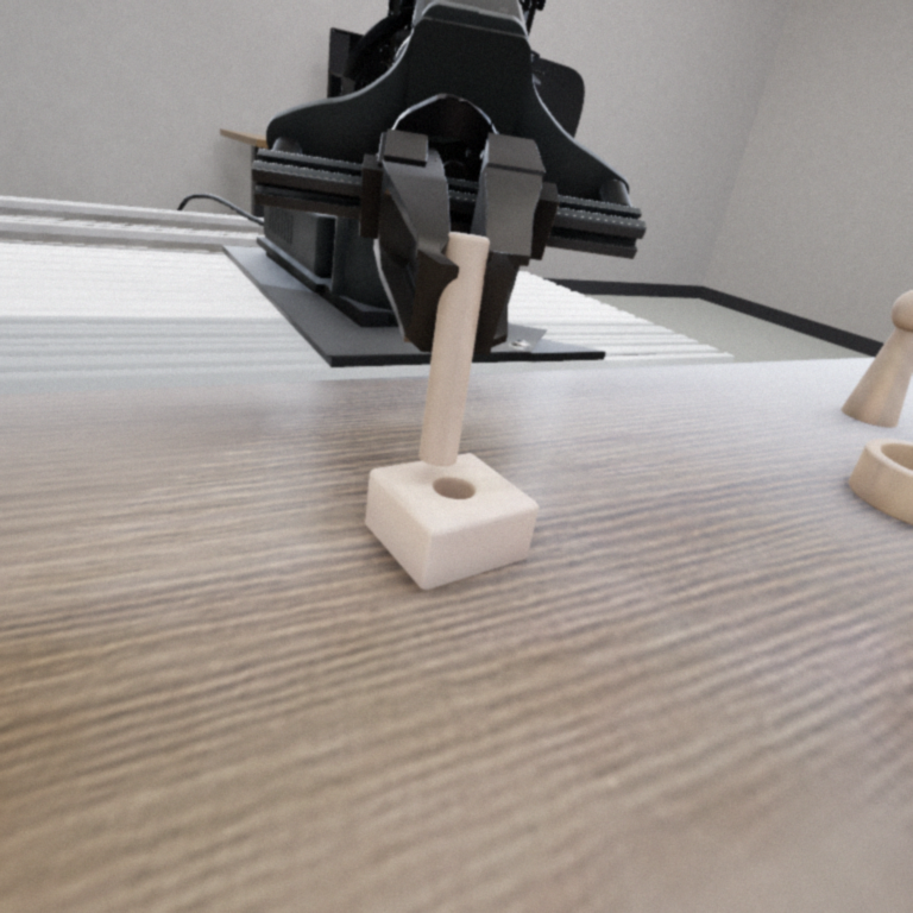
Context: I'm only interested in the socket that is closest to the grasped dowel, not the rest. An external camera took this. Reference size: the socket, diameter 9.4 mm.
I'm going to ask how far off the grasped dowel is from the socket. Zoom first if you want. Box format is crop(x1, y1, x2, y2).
crop(320, 320, 560, 560)
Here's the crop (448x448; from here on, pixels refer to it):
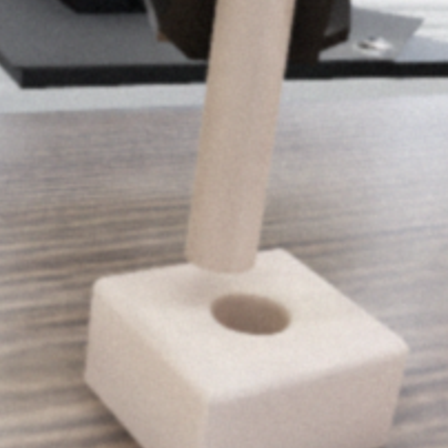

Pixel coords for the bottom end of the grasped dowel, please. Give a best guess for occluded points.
[220, 259]

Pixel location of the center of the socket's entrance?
[251, 311]

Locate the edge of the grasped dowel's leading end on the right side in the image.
[255, 264]

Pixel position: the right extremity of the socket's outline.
[291, 317]

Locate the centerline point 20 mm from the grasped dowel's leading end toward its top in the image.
[243, 105]

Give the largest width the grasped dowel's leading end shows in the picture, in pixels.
71

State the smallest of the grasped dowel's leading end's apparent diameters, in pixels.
26

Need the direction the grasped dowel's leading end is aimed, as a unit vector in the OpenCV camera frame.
[-0.15, 0.92, 0.36]

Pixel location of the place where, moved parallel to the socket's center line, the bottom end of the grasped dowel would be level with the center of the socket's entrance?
[215, 291]

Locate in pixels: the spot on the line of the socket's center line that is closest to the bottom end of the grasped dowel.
[256, 278]

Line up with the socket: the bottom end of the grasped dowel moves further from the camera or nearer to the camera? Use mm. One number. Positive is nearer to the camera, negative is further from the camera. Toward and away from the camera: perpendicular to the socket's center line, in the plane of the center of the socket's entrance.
+3.7

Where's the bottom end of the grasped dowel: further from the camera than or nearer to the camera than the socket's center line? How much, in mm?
3.7 mm further

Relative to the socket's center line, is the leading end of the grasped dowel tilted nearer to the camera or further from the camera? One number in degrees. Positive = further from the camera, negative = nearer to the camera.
-4.7

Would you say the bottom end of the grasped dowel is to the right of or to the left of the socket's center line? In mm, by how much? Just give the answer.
4.8 mm left

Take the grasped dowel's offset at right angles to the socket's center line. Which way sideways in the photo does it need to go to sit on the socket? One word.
right
